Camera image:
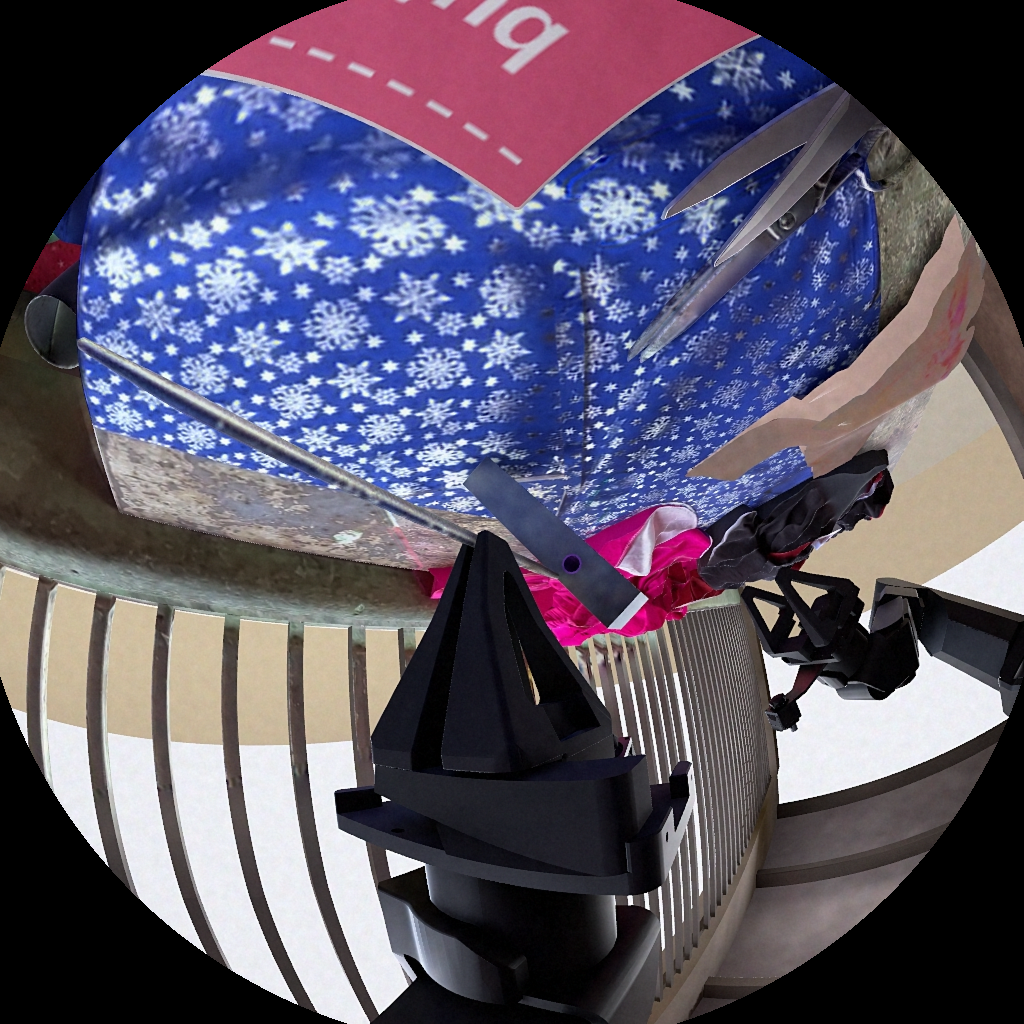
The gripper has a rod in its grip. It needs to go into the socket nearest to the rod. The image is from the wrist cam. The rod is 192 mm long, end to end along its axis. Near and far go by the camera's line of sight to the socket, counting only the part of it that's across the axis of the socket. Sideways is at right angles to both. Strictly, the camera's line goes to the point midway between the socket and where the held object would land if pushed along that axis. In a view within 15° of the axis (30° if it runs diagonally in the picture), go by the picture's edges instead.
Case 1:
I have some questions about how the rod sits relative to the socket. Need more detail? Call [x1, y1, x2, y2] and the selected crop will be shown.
[510, 540, 610, 640]
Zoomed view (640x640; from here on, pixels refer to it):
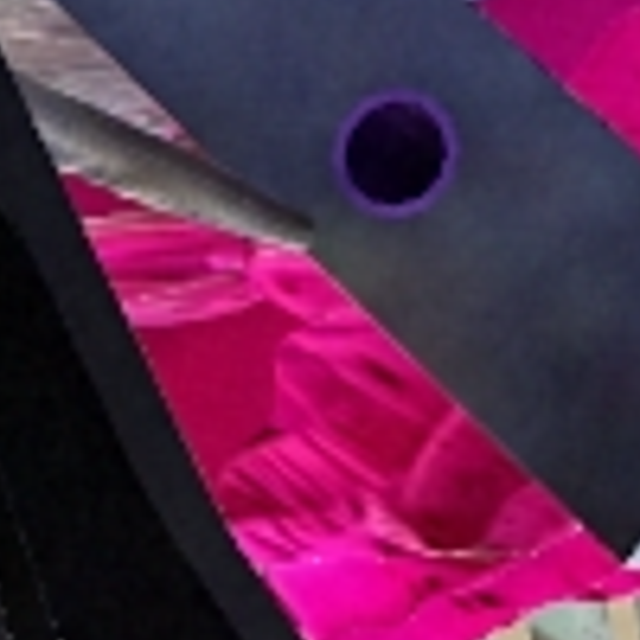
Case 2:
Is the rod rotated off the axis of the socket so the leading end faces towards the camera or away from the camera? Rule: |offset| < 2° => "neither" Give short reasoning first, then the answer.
If it were straight, the rod would be seen about 21° from end-on
It's seen about 28° from end-on
Its tail end leans 28 - 21 = 7° away from the camera, so its leading end points towards the camera
So: towards
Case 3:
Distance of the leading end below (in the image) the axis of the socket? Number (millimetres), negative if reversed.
+8.7
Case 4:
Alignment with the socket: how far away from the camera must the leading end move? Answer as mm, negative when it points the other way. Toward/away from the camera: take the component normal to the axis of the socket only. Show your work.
Leading end at (304, 234), socket at (394, 153)
Gap along the axis ≈ 0.2 mm
Pushed straight in, it lands at (305, 235)
Its miss has a component of 39.3 px away from the camera
Scale that way ≈ 12.23 px/mm
Offset = 39.3 / 12.23 = 3.2 mm
So: -3.2
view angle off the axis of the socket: 20°
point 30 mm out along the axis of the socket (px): (258, 67)
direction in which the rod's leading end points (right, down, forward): [0.53, 0.33, 0.78]
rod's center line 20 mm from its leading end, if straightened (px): (209, 190)
